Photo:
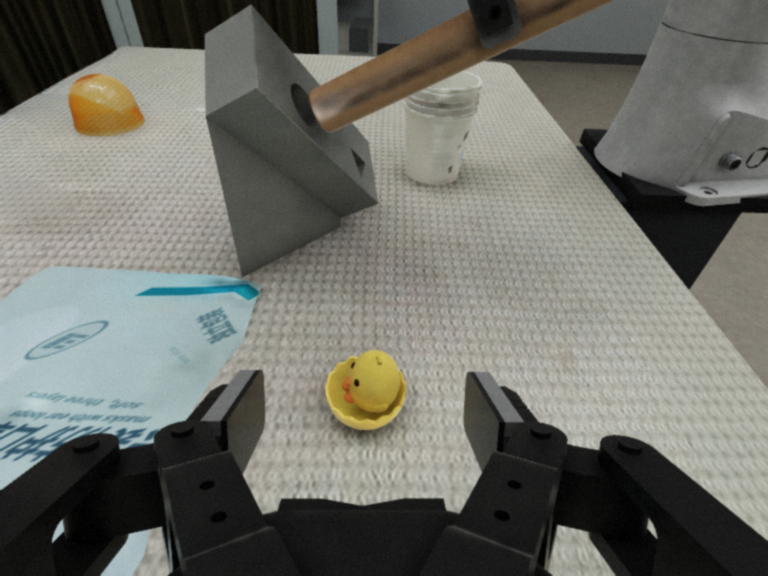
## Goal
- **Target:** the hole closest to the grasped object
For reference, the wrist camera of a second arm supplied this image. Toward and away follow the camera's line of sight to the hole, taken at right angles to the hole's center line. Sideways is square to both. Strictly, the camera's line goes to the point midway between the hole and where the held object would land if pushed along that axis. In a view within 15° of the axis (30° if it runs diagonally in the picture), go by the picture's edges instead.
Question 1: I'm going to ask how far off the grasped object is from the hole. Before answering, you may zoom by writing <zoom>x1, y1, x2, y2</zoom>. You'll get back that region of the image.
<zoom>230, 10, 430, 210</zoom>
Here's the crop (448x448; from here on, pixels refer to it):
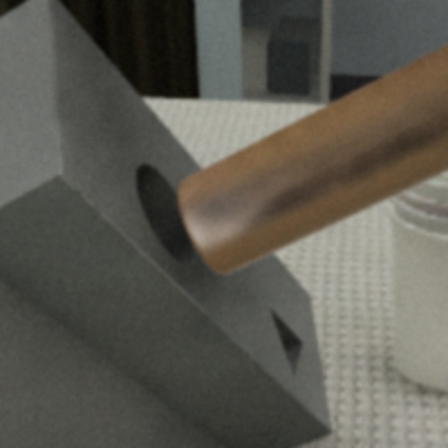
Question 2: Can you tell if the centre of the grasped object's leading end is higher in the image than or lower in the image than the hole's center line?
Lower
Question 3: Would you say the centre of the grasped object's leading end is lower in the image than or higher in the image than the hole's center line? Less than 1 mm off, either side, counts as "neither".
Lower
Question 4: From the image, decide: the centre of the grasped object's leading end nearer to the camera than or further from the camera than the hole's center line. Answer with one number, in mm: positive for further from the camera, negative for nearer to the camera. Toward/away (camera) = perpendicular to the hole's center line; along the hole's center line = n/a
-10
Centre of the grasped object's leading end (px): (202, 229)
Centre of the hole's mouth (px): (167, 215)
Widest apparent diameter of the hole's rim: 111 px
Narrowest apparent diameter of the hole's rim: 38 px
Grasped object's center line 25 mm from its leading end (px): (274, 193)
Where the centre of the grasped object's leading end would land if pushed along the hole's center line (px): (168, 246)
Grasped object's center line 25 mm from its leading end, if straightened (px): (274, 193)
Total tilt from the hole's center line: 0°
